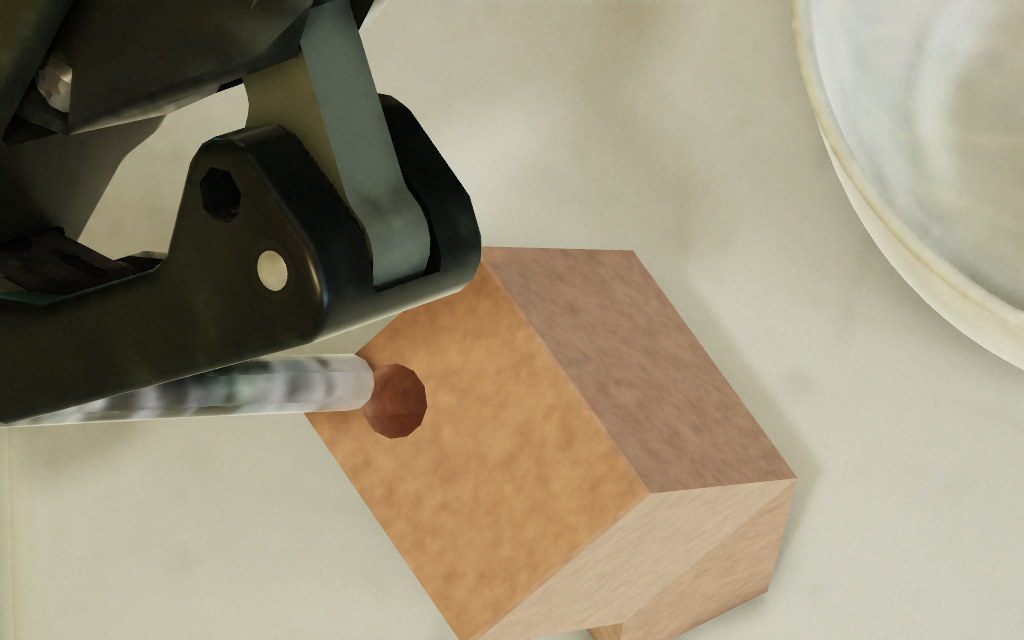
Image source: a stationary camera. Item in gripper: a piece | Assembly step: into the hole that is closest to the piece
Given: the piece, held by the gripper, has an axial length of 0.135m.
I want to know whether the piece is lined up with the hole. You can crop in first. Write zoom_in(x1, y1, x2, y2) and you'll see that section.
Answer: zoom_in(240, 260, 480, 500)
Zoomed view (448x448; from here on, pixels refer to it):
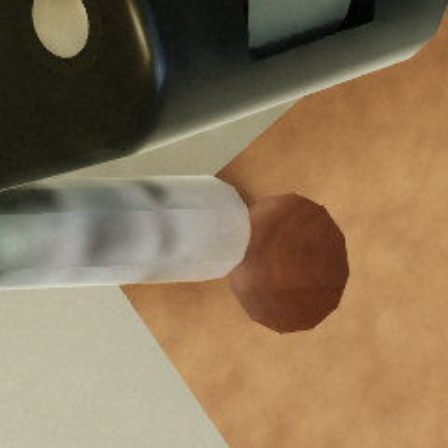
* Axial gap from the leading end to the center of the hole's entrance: 3.7 mm
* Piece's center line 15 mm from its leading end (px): (103, 232)
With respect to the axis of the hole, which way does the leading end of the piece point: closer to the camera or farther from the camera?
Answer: Closer
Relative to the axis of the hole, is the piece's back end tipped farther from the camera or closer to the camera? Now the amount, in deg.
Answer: 7 degrees farther
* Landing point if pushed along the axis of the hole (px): (236, 226)
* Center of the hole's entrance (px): (287, 263)
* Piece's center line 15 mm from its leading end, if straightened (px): (122, 231)
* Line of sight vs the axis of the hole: 28 degrees
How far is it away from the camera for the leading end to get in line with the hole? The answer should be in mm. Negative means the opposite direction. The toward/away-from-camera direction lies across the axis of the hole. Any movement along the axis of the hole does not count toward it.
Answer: -4.4
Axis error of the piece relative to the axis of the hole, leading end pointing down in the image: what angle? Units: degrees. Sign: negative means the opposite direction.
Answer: 0
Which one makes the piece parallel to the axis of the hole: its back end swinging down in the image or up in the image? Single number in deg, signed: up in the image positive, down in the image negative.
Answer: 0
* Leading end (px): (214, 227)
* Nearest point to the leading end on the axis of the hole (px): (265, 264)
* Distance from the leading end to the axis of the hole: 5.4 mm
